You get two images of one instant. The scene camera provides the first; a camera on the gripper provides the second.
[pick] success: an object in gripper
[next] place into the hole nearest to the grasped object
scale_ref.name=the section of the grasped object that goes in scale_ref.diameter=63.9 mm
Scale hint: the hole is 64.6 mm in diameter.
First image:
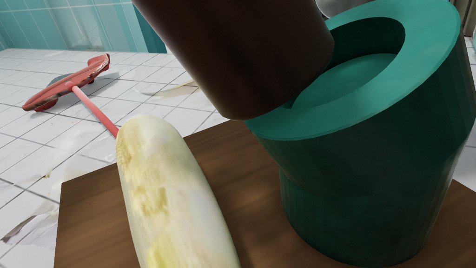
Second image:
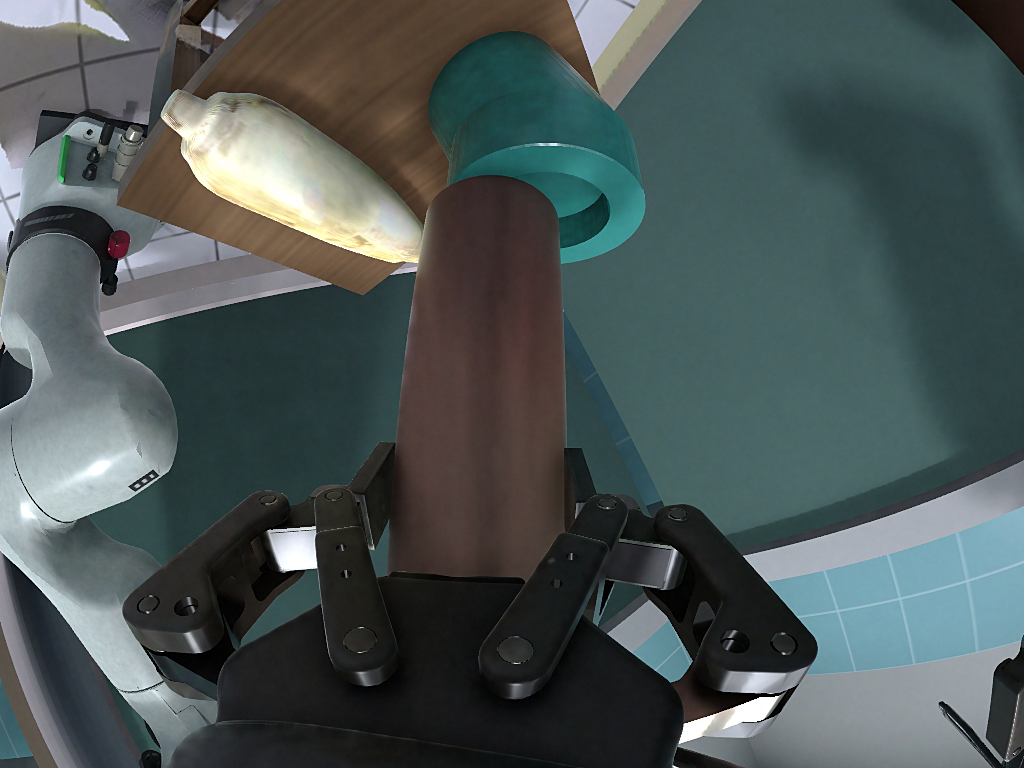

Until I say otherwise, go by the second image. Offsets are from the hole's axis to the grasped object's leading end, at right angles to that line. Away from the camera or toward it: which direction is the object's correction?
Away from the camera.

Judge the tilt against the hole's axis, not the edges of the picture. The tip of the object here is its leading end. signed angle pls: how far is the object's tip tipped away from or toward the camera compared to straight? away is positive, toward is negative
+6°

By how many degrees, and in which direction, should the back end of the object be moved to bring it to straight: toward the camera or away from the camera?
6°, away from the camera

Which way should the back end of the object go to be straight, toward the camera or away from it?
Away from the camera, by 6°.

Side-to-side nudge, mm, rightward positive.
26 mm
